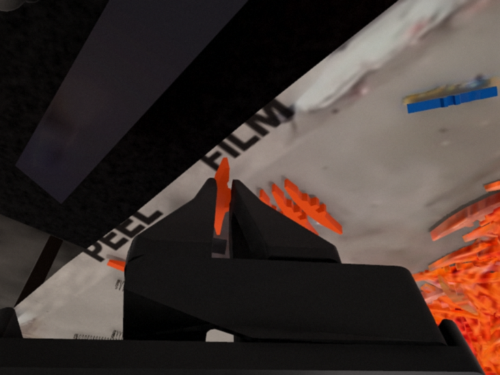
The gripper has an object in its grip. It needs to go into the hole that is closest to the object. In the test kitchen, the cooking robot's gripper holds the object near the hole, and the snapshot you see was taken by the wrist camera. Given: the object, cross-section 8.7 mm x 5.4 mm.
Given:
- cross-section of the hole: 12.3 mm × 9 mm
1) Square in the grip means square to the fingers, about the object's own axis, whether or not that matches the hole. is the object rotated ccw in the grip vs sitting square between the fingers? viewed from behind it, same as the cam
yes
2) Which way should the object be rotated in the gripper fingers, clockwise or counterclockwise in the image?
Clockwise
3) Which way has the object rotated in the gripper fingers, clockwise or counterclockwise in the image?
Counterclockwise
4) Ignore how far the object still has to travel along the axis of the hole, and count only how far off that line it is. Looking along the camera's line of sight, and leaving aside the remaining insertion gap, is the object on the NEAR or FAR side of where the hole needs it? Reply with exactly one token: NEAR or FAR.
NEAR
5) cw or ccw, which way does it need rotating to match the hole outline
cw
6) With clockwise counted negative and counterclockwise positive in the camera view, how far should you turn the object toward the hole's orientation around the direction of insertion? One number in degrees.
-17°
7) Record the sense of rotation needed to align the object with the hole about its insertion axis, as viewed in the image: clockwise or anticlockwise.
clockwise
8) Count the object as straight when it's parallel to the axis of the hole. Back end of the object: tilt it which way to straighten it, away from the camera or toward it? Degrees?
Away from the camera, 4°
